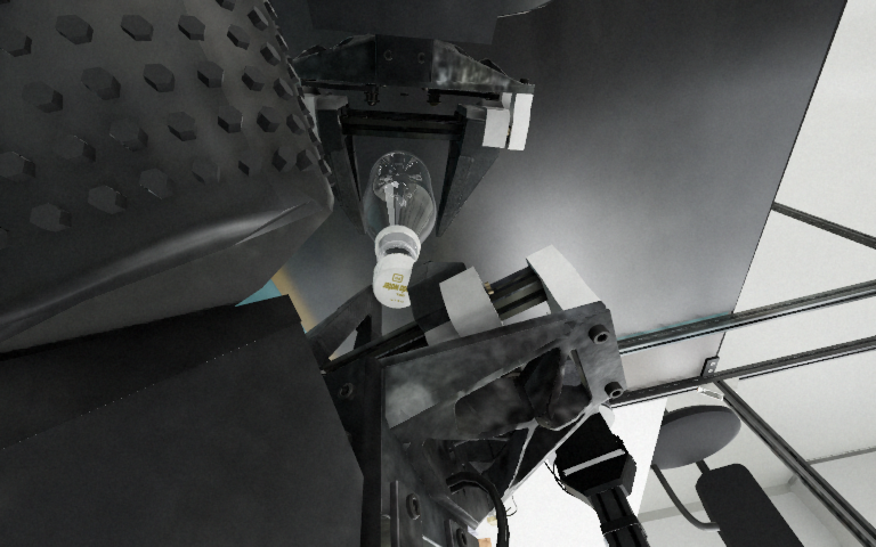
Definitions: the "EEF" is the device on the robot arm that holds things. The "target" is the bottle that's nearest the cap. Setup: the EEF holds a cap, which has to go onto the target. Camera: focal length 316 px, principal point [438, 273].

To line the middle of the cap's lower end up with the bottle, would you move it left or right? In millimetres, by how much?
left, 1 mm
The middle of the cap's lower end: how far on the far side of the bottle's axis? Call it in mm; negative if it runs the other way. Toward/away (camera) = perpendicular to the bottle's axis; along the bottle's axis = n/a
+7
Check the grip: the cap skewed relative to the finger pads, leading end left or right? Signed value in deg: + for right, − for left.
0
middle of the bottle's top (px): [396, 262]
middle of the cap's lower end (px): [397, 274]
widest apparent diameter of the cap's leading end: 47 px
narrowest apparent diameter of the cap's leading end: 41 px
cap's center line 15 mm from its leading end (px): [397, 286]
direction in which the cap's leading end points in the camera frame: [-0.12, -0.48, 0.87]
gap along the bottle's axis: 3 mm
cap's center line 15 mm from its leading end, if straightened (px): [397, 287]
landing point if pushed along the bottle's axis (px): [397, 271]
